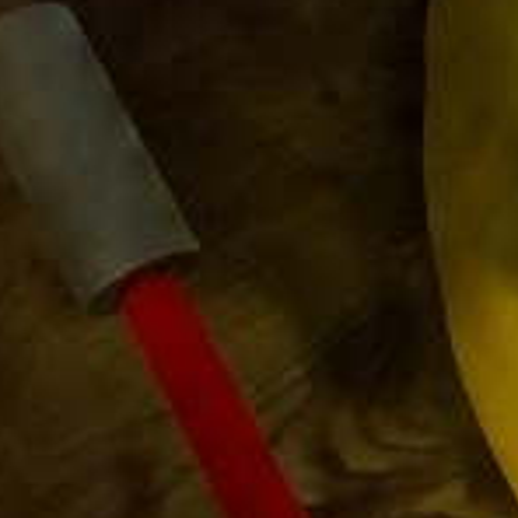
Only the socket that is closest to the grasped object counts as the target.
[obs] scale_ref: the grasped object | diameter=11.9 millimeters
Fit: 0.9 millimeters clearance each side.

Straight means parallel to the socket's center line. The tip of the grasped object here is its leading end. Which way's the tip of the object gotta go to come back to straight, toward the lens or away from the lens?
Toward
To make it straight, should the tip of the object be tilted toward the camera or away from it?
The tip should be tilted 21° toward the camera.
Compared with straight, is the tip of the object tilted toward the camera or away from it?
The tip is tilted 21° away from the camera.
